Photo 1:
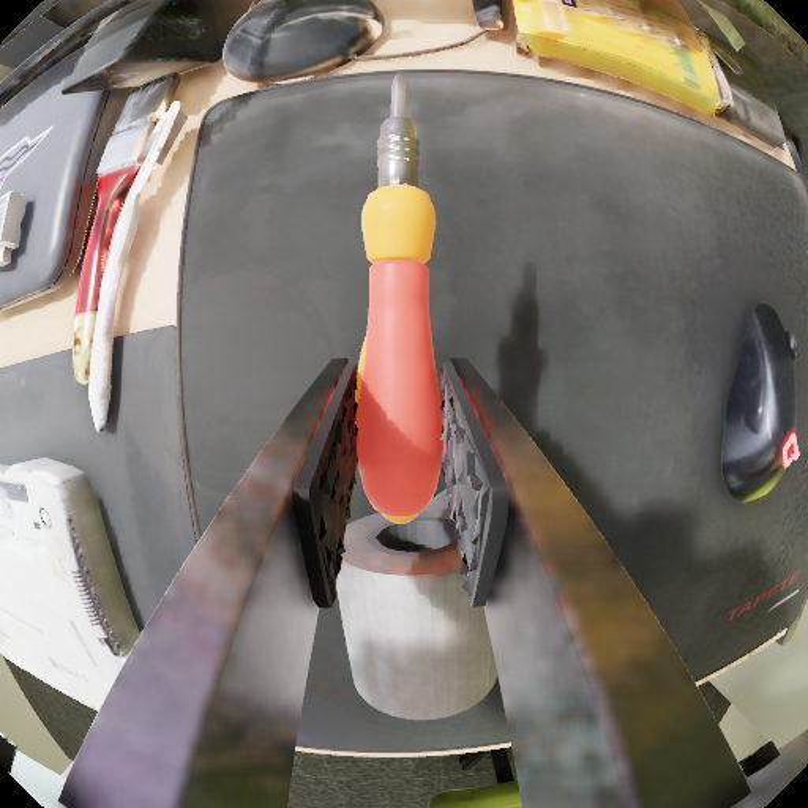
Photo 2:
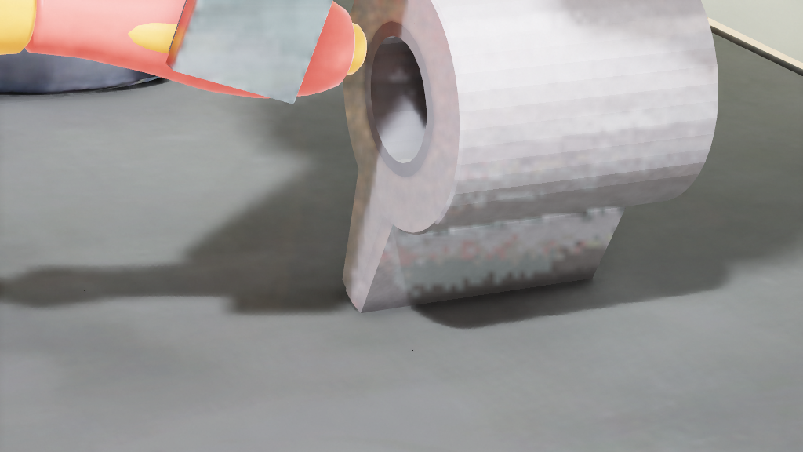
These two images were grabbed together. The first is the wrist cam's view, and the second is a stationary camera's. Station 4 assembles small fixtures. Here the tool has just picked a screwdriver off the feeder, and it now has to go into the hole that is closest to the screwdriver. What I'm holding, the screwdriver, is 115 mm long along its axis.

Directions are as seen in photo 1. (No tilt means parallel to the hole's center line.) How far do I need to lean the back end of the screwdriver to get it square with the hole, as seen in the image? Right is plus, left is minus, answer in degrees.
-3°

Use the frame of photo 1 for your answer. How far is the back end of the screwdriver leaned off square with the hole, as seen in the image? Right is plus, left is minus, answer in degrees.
3°

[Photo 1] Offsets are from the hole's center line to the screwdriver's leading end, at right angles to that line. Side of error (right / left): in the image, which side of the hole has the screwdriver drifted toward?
Left

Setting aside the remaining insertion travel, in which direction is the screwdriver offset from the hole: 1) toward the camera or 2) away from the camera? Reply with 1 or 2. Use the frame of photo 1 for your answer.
1

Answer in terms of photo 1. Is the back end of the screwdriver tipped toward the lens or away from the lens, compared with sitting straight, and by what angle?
Toward the lens, 10°

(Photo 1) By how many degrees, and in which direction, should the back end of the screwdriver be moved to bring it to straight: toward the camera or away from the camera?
10°, away from the camera
